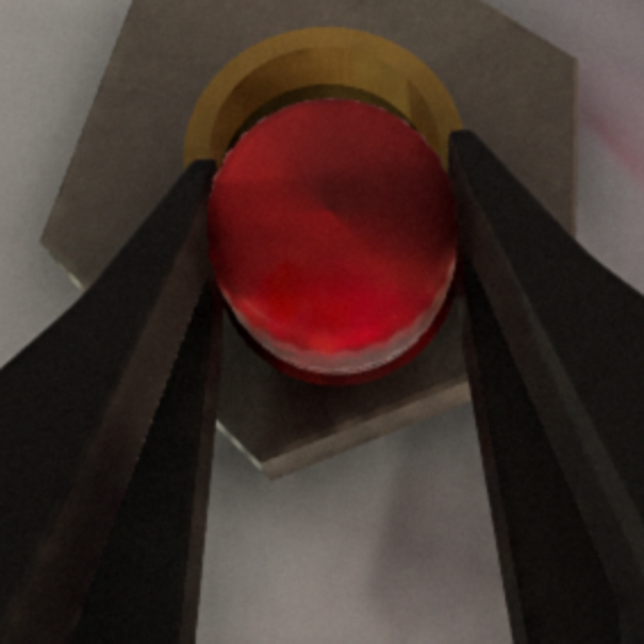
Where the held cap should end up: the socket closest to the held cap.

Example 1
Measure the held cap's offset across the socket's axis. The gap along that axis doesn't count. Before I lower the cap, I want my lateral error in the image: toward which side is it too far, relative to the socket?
The right.

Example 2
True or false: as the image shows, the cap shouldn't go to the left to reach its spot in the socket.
False

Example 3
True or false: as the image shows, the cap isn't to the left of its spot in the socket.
True

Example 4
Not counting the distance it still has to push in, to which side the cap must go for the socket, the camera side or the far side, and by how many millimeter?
To the far side, 20.1 mm.

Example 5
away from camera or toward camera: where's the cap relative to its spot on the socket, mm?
toward camera, 20.1 mm

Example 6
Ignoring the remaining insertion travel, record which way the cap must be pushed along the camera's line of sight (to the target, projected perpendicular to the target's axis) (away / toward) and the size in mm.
Away, 20.1 mm

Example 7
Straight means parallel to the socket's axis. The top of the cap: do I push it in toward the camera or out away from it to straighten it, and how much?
Out away from the camera, 7 degrees
